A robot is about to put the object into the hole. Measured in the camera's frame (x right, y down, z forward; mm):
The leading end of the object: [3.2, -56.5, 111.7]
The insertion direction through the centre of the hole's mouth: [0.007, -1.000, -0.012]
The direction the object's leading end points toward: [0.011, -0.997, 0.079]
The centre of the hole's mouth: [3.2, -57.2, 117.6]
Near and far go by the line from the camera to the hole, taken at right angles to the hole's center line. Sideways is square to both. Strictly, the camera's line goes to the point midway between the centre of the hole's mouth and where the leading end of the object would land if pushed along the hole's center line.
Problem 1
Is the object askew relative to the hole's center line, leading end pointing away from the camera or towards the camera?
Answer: Away
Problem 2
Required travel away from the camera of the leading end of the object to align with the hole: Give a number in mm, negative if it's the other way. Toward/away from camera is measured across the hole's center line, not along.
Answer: 6
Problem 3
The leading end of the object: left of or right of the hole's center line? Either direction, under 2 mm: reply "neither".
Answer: neither
